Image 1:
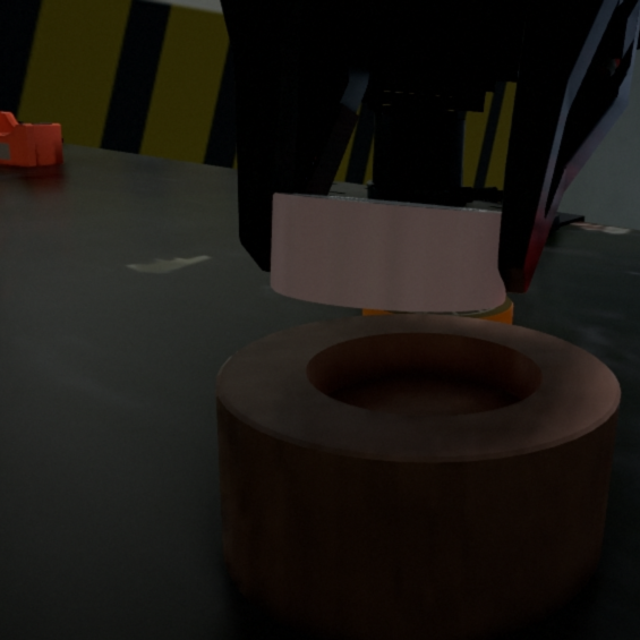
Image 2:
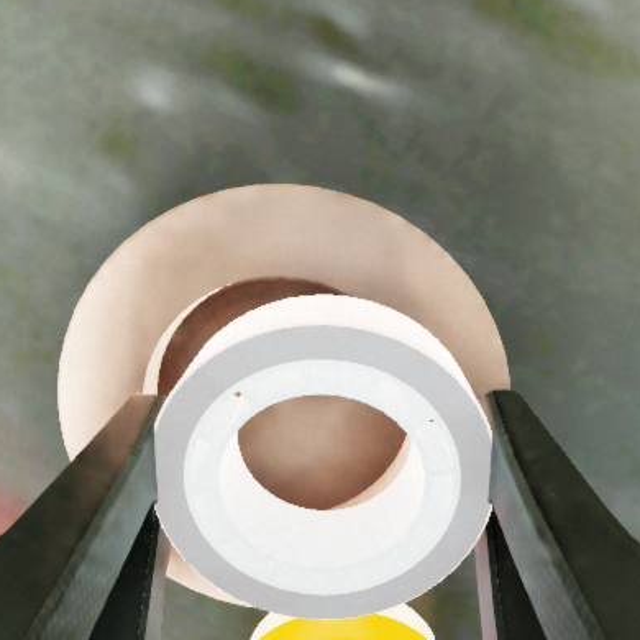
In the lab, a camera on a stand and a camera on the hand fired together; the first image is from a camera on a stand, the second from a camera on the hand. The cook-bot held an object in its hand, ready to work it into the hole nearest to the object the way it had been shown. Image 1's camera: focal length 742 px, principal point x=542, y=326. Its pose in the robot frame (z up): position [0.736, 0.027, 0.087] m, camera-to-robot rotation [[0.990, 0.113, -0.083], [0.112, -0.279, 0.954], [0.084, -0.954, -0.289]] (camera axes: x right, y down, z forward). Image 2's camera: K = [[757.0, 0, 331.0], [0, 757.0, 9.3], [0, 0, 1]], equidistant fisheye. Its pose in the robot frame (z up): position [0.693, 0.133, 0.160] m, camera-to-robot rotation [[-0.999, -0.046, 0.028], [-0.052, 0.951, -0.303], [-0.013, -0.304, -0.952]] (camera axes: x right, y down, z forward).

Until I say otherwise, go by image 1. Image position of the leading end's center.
x=391, y=293
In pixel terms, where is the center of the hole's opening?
x=427, y=368
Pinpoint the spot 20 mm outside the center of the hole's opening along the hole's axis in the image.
x=431, y=269
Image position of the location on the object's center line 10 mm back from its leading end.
x=394, y=241
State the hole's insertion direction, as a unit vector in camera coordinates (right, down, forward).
[-0.08, 0.95, 0.29]
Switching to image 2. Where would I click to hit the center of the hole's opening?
x=279, y=410
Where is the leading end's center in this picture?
x=324, y=436
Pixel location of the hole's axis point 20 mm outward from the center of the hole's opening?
x=267, y=440
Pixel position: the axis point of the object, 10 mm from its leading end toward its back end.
x=322, y=463
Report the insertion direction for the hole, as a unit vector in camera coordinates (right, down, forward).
[0.01, 0.30, 0.95]
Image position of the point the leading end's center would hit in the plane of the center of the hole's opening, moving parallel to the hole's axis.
x=326, y=415
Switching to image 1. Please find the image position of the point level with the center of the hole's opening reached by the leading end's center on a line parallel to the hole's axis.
x=389, y=363
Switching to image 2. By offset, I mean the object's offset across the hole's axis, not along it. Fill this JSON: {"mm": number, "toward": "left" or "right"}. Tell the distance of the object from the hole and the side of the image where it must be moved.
{"mm": 8, "toward": "left"}
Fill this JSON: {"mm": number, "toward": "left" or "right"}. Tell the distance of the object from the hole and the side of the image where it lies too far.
{"mm": 8, "toward": "right"}
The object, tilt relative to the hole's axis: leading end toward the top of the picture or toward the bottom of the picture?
Up
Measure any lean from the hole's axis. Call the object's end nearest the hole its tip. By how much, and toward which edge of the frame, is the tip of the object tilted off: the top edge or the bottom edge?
7° toward the top edge
